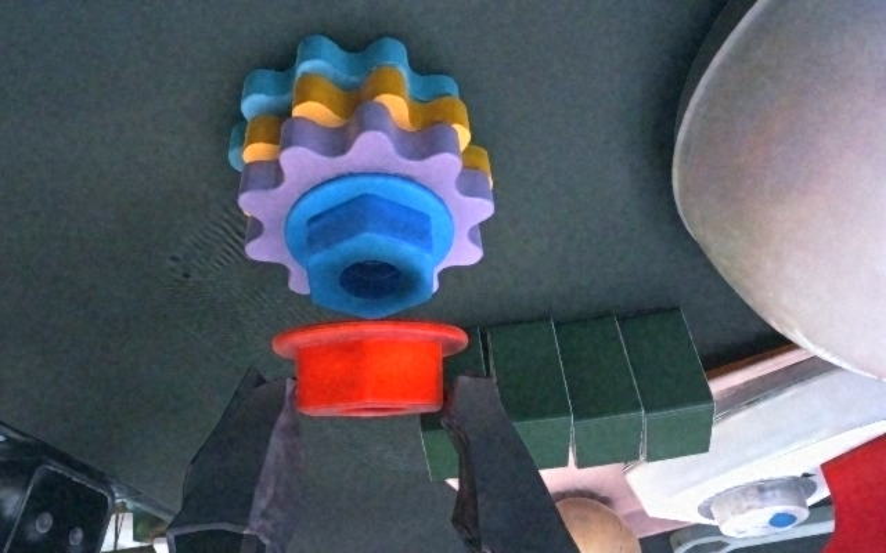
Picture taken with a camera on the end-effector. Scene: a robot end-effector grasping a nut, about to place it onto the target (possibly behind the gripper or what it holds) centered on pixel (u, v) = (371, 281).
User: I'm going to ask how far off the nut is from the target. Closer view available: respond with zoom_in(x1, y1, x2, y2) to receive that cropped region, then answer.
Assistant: zoom_in(260, 180, 570, 490)
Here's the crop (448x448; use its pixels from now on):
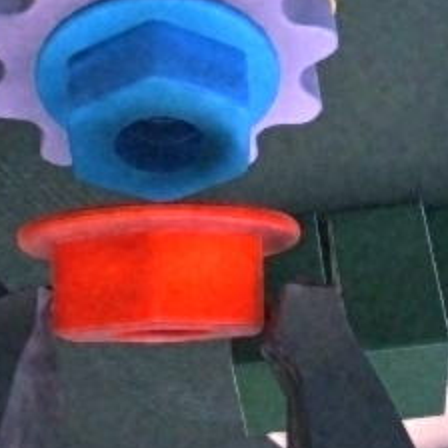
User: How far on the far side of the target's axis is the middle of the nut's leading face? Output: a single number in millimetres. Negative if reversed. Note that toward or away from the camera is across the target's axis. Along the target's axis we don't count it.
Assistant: -1.8
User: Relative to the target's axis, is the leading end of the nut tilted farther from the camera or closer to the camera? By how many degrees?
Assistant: 24 degrees closer
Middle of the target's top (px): (160, 147)
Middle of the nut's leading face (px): (160, 228)
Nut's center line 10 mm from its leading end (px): (162, 309)
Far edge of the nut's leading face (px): (161, 250)
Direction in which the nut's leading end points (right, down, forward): [-0.04, -0.96, 0.26]
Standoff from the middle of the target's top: 14.3 mm
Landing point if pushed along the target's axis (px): (158, 138)
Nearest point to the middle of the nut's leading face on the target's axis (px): (162, 236)
